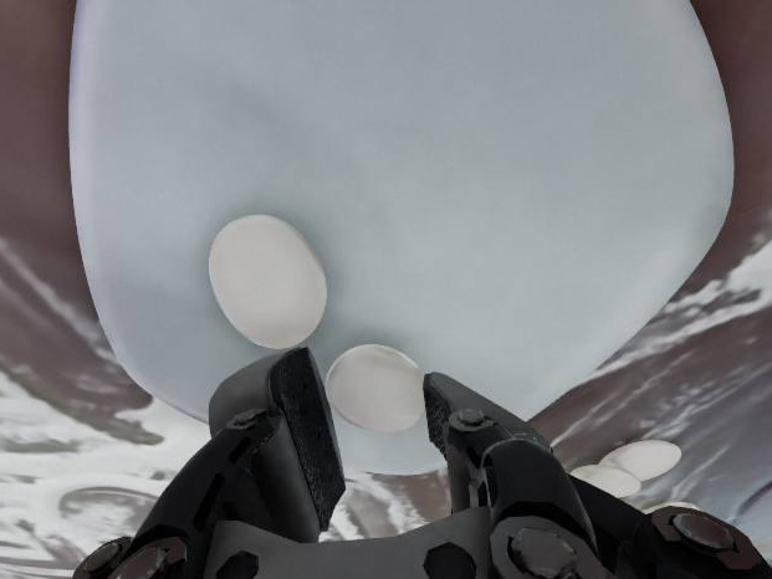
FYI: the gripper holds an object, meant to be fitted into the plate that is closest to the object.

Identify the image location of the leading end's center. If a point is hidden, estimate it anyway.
(377,388)

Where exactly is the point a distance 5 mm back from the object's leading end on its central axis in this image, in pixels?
(377,396)

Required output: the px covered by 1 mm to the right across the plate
2.8

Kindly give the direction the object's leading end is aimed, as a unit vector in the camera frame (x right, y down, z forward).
[0.10, -0.56, 0.82]

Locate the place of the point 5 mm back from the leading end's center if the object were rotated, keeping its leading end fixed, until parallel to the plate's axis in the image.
(378,396)

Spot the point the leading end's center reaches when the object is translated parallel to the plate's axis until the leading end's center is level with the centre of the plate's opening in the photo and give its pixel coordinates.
(376,376)

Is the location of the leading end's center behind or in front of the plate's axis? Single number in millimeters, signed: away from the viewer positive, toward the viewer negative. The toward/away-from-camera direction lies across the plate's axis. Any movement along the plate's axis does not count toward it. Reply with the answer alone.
+28.0

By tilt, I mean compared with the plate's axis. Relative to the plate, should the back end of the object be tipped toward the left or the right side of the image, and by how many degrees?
Toward the right side, 5 degrees

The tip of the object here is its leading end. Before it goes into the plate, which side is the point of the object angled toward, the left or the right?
It's angled toward the right.

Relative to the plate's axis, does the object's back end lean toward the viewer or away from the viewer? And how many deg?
2° toward

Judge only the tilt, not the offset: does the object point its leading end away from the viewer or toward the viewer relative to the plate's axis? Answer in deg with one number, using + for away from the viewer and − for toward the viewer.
+2
